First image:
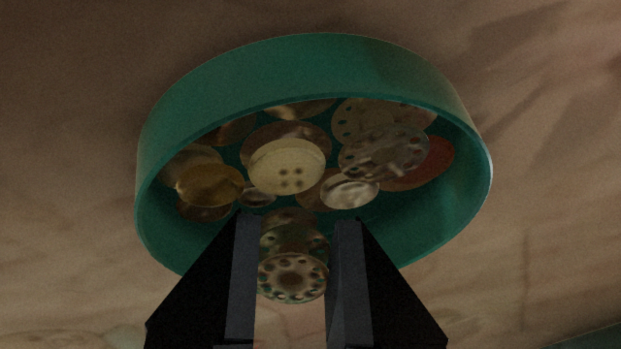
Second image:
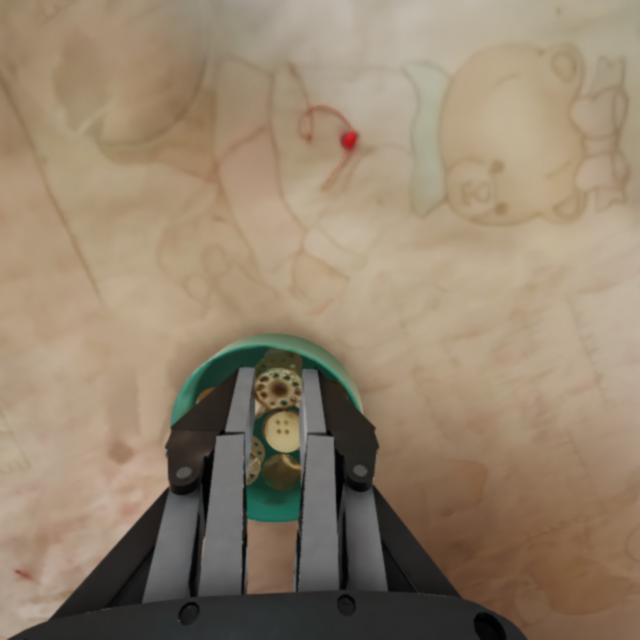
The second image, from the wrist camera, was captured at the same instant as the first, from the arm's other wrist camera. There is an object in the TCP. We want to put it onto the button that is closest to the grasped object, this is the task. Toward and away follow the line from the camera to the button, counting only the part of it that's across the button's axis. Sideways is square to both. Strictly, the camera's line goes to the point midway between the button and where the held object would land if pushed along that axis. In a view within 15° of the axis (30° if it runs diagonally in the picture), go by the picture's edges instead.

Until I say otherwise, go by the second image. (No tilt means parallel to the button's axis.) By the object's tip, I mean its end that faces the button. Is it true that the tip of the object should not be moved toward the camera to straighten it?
Yes
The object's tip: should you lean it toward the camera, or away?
away
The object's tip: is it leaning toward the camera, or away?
toward
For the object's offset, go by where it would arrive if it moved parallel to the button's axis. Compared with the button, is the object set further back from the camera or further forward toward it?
Further back
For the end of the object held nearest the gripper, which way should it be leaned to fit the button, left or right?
left
